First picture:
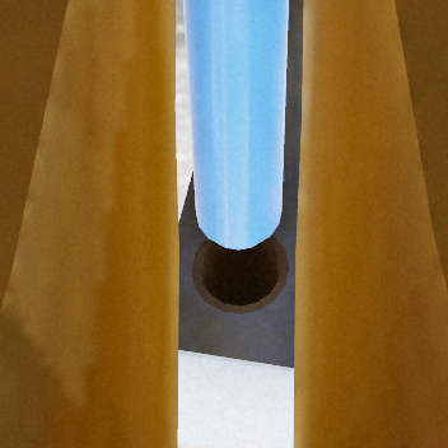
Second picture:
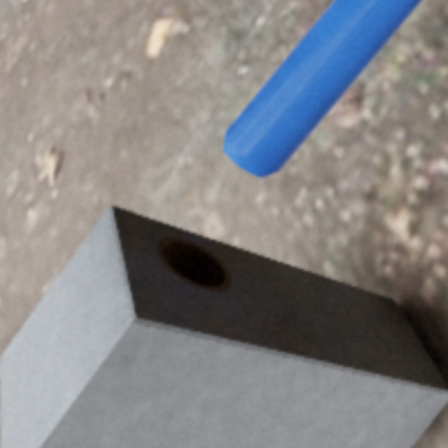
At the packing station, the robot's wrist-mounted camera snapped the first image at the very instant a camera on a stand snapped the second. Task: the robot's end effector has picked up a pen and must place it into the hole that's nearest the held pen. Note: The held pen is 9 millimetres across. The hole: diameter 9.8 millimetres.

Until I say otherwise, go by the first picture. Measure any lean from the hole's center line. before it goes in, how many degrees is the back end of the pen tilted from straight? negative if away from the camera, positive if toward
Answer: -4°
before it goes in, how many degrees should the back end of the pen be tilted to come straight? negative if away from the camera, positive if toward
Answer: +4°
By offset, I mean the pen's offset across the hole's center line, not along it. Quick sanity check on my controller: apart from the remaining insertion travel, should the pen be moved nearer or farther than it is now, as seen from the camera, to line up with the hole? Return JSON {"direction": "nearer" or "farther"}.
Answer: {"direction": "farther"}
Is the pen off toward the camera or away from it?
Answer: toward
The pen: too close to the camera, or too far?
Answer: Too close
